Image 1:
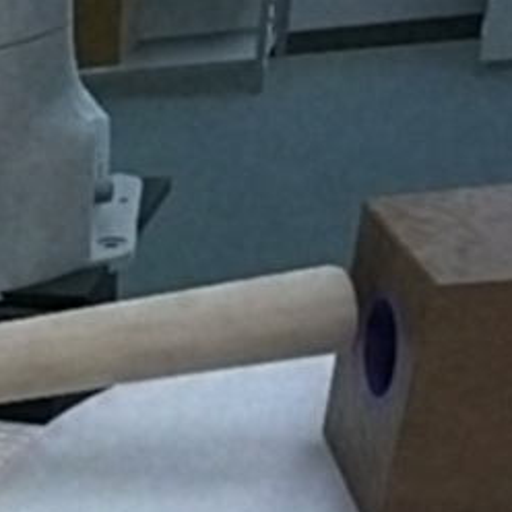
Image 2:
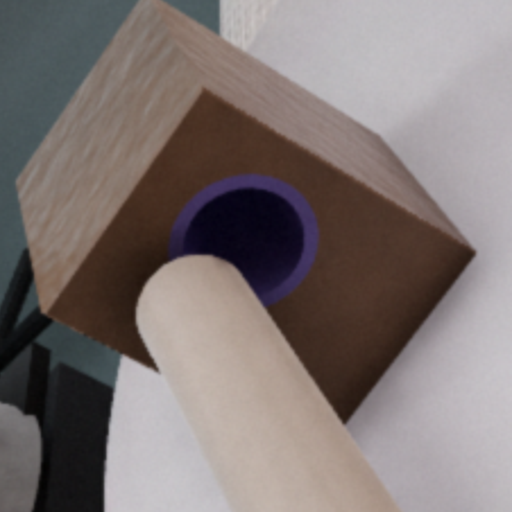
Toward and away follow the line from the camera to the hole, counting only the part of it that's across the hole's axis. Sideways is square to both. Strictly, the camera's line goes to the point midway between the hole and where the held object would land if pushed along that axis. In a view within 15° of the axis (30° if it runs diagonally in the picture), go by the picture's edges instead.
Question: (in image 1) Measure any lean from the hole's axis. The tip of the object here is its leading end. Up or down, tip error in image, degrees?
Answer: Up 6.2°
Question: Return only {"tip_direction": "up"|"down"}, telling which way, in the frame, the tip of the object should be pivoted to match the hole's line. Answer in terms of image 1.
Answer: {"tip_direction": "down"}
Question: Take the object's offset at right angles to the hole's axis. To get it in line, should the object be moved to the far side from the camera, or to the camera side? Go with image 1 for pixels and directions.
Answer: To the camera side, 7.2 mm.
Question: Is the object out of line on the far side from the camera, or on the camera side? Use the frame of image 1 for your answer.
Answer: On the far side from the camera, 7.2 mm.
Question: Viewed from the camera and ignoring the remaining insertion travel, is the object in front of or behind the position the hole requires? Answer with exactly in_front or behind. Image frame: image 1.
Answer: behind
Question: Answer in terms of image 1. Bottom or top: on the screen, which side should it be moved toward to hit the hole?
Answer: bottom
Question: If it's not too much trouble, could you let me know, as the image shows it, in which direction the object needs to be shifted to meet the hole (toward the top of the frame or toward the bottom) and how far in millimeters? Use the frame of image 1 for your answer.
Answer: Toward the bottom of the frame, 7.4 mm
